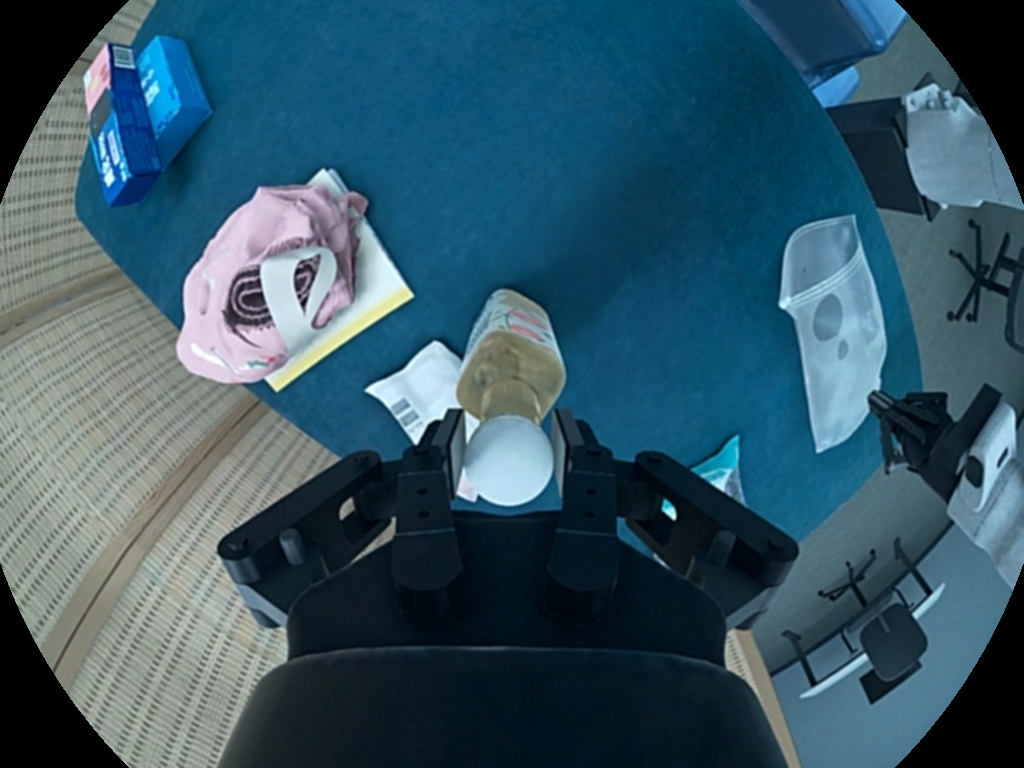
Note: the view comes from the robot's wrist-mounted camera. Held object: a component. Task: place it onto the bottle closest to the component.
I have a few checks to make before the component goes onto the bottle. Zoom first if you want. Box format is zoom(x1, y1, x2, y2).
zoom(390, 370, 570, 550)
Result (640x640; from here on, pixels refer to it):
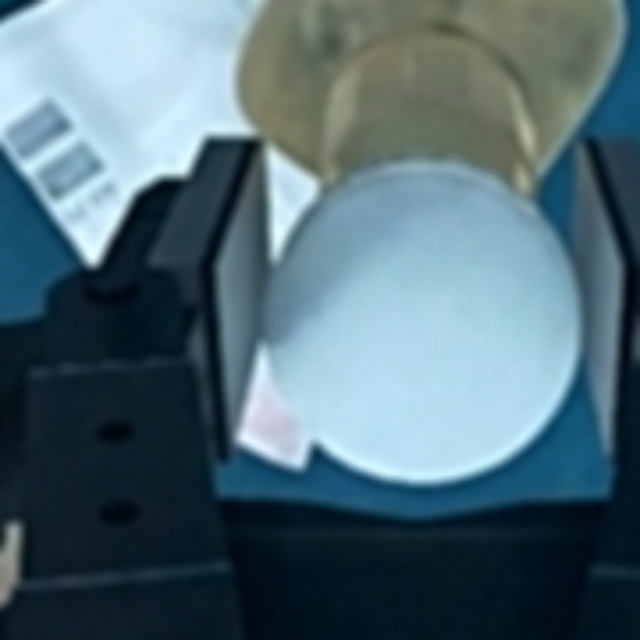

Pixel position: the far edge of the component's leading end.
[422, 452]

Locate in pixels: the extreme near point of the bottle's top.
[427, 94]

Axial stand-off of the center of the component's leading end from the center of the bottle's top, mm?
29 mm

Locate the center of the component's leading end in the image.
[422, 305]

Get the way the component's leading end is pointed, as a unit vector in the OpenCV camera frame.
[0.00, 0.05, 1.00]

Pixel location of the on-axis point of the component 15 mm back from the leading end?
[421, 323]

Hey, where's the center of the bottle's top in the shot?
[427, 193]

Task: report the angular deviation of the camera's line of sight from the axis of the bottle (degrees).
32 degrees

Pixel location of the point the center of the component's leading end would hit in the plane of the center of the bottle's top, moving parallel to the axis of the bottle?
[422, 185]

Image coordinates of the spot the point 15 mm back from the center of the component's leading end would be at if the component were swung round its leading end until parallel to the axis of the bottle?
[422, 382]

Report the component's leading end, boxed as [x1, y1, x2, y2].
[271, 154, 573, 451]

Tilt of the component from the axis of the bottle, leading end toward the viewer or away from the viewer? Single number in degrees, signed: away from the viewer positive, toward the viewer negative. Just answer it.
29
